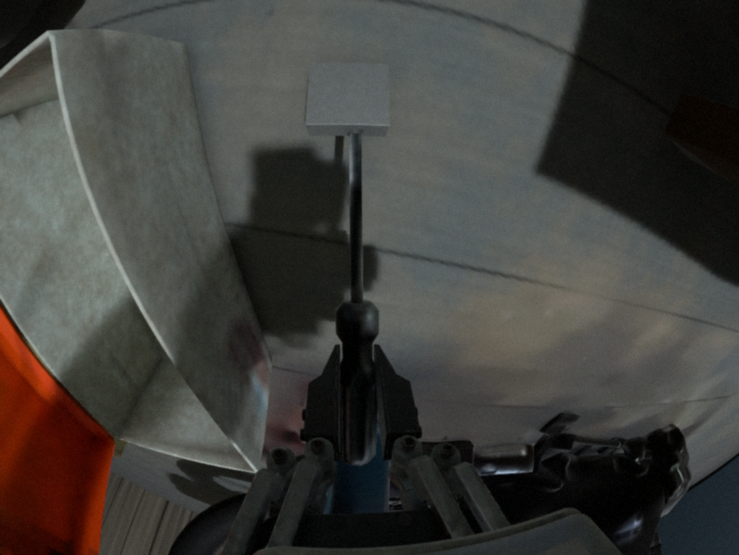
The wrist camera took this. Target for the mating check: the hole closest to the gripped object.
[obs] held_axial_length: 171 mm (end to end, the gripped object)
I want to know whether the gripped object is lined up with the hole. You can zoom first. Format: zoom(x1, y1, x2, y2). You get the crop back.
zoom(290, 100, 390, 200)
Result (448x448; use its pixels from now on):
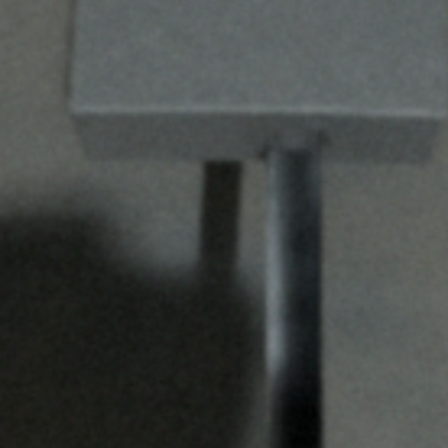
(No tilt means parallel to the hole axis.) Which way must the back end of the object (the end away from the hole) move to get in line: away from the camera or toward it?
Toward it
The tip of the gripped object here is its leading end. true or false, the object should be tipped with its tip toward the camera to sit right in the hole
false
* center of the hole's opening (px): (296, 140)
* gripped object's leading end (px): (295, 150)
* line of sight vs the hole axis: 69°
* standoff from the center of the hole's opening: 2 mm
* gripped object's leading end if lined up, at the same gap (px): (296, 157)
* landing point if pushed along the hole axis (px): (295, 133)
